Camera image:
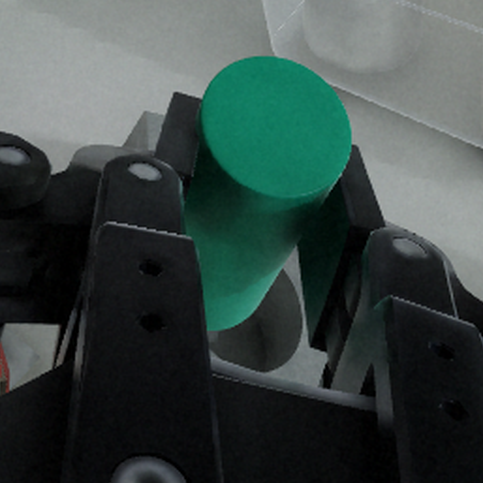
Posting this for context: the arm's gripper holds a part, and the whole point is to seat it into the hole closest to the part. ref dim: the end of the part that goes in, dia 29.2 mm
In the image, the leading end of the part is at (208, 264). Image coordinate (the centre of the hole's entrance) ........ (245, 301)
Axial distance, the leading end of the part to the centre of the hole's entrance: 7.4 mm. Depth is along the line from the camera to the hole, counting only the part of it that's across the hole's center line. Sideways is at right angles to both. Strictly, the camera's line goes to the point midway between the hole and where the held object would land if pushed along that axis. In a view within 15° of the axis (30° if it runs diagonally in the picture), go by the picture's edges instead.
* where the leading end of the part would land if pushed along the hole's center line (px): (195, 280)
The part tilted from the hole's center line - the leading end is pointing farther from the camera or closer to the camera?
farther
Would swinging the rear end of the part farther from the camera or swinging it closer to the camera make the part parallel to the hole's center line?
farther
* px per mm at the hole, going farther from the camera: 3.5
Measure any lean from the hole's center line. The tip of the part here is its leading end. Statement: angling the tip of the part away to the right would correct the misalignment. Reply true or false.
false
